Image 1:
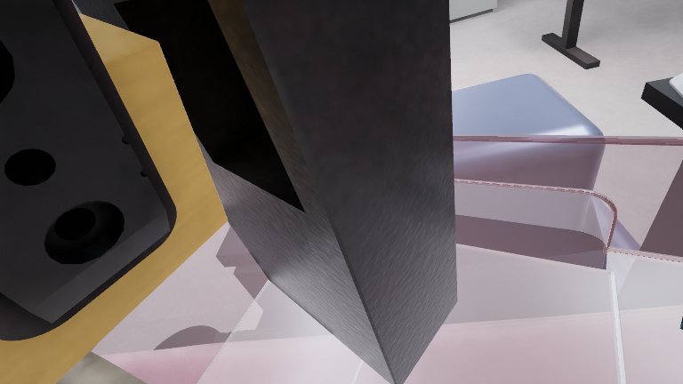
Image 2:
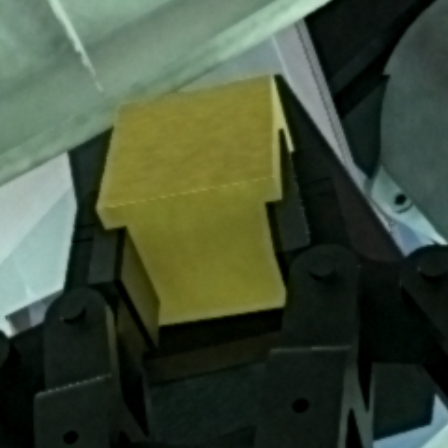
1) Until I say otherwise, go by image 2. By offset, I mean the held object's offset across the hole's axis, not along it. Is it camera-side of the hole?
Yes.
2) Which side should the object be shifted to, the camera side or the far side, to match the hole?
The far side, 1.7 mm.
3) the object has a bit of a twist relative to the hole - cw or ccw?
cw
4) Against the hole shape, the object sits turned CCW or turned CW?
CW
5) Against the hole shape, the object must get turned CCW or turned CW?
CCW
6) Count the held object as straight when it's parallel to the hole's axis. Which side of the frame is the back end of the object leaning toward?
Left
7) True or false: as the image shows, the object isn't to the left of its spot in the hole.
True
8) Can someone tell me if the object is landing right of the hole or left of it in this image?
It's landing right of it.
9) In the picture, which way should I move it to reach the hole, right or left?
left
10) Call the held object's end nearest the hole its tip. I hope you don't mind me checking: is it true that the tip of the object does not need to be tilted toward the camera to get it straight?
No
